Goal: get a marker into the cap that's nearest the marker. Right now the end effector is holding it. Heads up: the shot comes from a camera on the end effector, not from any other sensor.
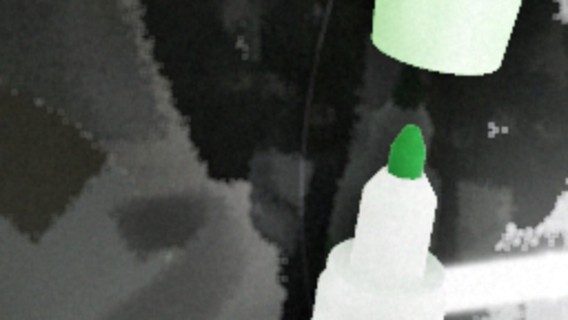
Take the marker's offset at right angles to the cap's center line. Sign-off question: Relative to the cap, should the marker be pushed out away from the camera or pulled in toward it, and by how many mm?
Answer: Out away from the camera, 1.9 mm
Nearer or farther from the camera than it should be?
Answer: nearer
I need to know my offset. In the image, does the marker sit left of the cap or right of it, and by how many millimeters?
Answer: Left of it, 0.9 mm
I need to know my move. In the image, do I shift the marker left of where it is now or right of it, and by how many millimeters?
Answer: Right of it, 0.9 mm
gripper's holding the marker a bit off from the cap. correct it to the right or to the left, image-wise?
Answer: to the right
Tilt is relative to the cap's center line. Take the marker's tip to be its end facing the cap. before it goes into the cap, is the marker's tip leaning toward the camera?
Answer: no
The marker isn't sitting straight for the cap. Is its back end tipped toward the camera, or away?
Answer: Toward
